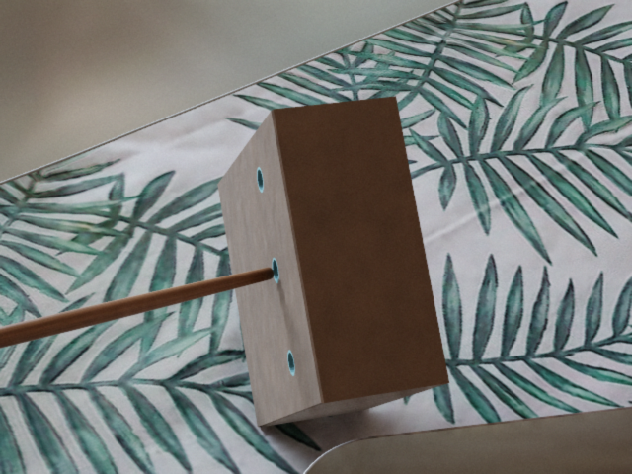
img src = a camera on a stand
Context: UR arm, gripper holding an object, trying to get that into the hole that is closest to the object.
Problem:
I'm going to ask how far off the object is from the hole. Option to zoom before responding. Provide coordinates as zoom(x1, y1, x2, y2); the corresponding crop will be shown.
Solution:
zoom(190, 220, 290, 320)
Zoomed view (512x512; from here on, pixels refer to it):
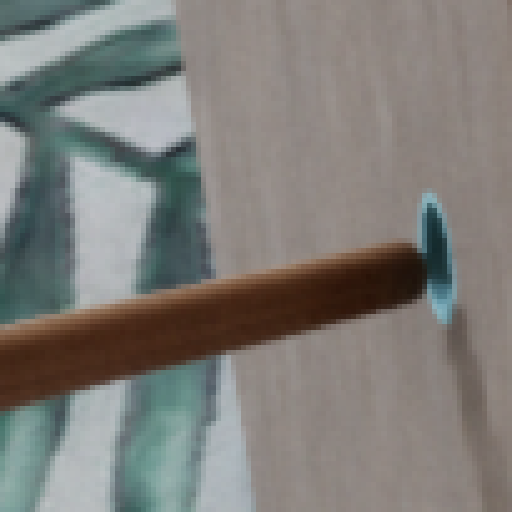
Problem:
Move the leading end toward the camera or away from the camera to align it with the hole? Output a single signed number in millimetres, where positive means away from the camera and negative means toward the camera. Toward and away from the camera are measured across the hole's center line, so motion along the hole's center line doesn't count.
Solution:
0.2
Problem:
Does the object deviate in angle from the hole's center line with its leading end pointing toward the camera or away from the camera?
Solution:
Away
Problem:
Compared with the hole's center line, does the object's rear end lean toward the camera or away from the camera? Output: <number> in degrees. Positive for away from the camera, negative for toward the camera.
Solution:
-10.6
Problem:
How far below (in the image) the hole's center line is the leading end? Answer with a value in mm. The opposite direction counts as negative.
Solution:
0.5
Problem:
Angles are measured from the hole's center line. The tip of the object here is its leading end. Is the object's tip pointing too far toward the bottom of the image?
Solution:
No
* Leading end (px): [420, 268]
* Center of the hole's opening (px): [436, 257]
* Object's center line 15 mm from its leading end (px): [178, 326]
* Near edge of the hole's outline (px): [449, 256]
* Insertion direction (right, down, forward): [0.96, -0.12, 0.26]
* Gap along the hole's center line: 1.1 mm
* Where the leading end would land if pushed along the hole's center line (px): [438, 265]
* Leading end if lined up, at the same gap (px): [418, 260]
